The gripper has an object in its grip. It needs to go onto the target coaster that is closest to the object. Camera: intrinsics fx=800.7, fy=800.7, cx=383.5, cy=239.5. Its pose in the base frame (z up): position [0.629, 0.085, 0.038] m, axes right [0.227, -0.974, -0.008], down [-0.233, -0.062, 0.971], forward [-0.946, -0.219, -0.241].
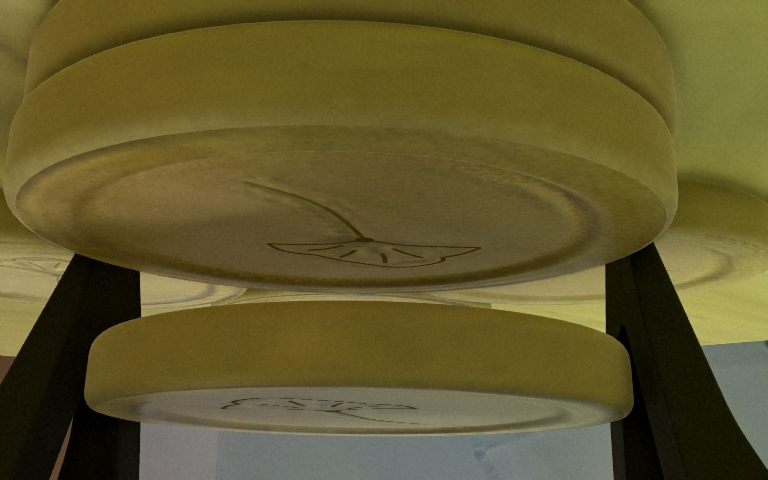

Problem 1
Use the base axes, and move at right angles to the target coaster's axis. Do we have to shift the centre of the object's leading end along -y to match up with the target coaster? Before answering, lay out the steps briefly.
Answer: Move right ≈ -2.4 mm, along [0.19, -0.98, 0.00]
Move to the far side ≈ -26.1 mm, along [-0.98, -0.19, 0.00]
y: -2.4 × -0.98 + -26.1 × -0.19 = 7.3 mm
Answer: no
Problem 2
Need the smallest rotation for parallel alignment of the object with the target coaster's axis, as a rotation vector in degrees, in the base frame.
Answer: [1, -4, 0]
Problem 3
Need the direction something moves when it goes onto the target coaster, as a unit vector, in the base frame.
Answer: [0.00, 0.00, -1.00]
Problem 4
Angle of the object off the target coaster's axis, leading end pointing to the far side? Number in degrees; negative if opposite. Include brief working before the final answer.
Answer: If it were straight, the object would be seen about 84° from end-on
It's seen about 81° from end-on
Its tail end leans 84 - 81 = 3° to the near side, so its leading end points to the far side
Answer: 3
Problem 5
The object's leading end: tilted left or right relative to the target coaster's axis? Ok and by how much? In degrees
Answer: 0°
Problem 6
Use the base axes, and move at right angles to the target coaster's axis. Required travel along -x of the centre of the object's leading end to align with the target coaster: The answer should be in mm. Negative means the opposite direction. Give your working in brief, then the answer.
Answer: Move right ≈ -2.4 mm, along [0.19, -0.98, 0.00]
Move to the far side ≈ -26.1 mm, along [-0.98, -0.19, 0.00]
x: -2.4 × 0.19 + -26.1 × -0.98 = 25.1 mm
Answer: -25.1
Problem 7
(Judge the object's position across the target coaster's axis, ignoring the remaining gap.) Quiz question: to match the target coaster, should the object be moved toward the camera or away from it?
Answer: Toward it
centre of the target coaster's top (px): (346, 240)
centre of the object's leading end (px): (362, 357)
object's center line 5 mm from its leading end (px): (361, 390)
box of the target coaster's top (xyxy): [3, 120, 679, 294]
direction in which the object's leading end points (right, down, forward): [0.01, -0.95, 0.30]
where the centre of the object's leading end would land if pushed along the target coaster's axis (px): (363, 280)
